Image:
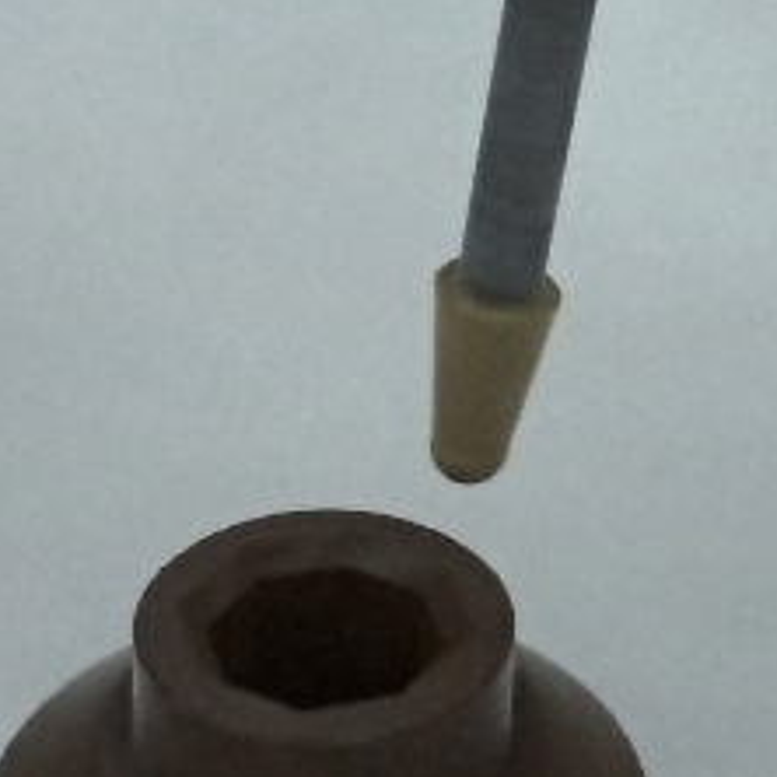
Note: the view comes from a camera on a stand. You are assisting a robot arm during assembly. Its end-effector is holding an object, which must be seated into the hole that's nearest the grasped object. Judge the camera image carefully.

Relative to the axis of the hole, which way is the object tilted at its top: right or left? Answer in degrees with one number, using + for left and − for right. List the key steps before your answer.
Lower end at (463, 477)
20 mm back along its center line: (517, 182)
If it were straight, that would be at (479, 180)
The difference has a component of 38.4 px right
At about 17.81 px/mm, that's 38.4 / 17.81 = 2.2 mm
Its top leans asin(2.2 / 20) = 6° that way, so its lower end points left
So: -6

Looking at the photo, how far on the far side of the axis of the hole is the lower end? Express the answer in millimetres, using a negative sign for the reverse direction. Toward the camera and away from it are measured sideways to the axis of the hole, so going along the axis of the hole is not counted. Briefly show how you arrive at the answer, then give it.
Lower end at (463, 477), hole at (327, 615)
Gap along the axis ≈ 5.8 mm
Pushed straight in, it lands at (459, 557)
Its miss has a component of 60.5 px away from the camera
Scale that way ≈ 10.24 px/mm
Offset = 60.5 / 10.24 = 5.9 mm
So: 5.9

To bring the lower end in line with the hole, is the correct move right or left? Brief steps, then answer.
Lower end at (463, 477), hole at (327, 615)
Gap along the axis ≈ 5.8 mm
Pushed straight in, it lands at (459, 557)
Its miss has a component of 130.4 px right
Scale that way ≈ 16.98 px/mm
Offset = 130.4 / 16.98 = 7.7 mm
So: left

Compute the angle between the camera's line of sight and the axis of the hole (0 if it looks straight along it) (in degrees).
53°

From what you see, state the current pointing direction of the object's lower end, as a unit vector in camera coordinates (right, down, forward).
[-0.19, 0.89, 0.40]

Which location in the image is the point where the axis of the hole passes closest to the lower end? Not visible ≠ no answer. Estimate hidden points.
(329, 534)
